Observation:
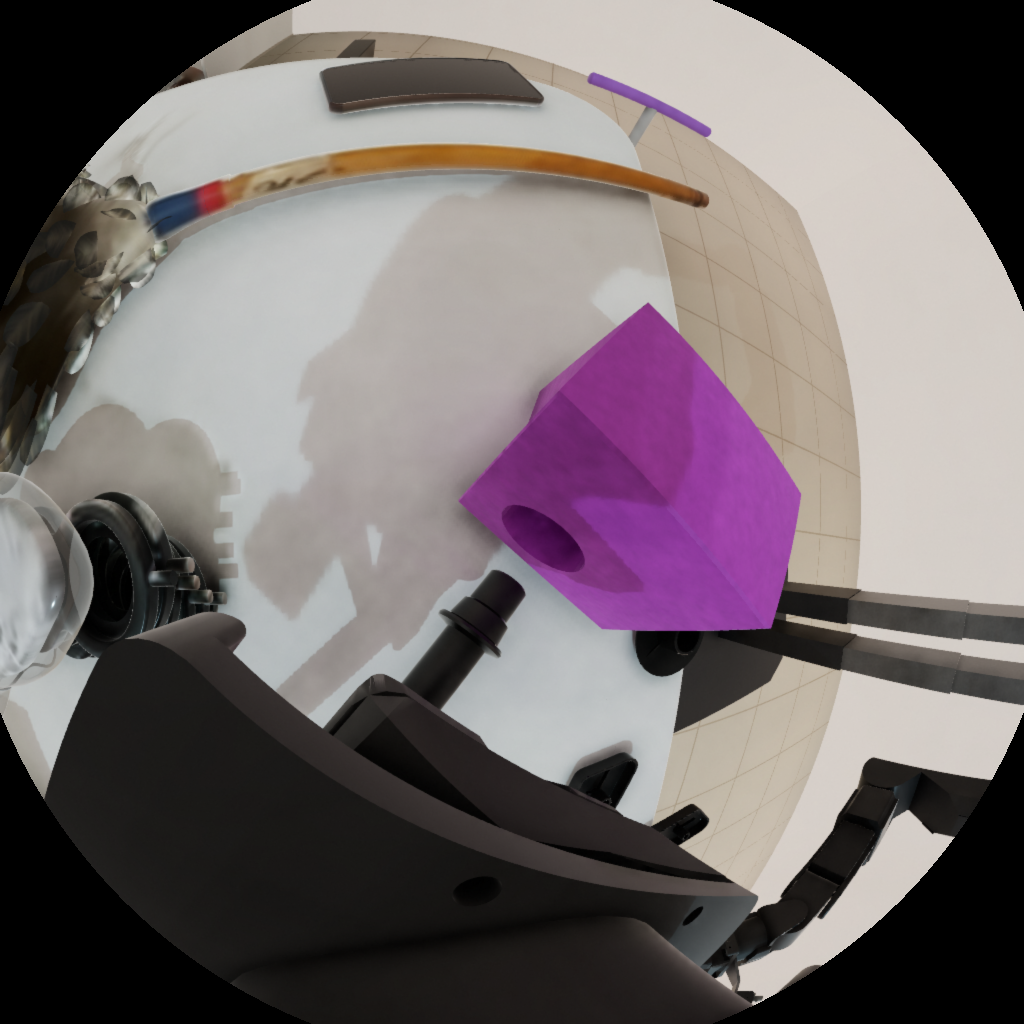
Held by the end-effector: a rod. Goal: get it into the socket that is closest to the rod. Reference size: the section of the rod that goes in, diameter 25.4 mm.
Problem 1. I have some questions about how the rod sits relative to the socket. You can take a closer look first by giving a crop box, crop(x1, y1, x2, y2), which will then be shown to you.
crop(330, 470, 630, 770)
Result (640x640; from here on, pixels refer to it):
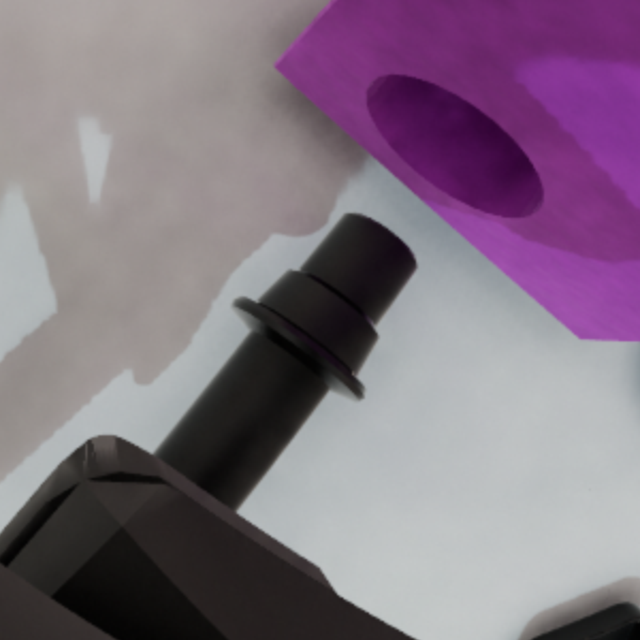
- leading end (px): x=381, y=239
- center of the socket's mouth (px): x=451, y=150
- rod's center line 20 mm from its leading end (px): x=307, y=336
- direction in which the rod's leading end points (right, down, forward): [0.57, -0.70, 0.42]
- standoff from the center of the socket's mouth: 12.5 mm
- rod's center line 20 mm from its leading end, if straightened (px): x=307, y=336
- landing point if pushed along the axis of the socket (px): x=424, y=182
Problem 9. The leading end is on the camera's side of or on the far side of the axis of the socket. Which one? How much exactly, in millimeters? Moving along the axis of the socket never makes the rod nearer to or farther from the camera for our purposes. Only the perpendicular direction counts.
far side, 17.0 mm
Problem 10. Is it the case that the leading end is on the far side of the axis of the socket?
yes
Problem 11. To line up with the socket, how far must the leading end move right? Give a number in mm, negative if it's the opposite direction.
0.5
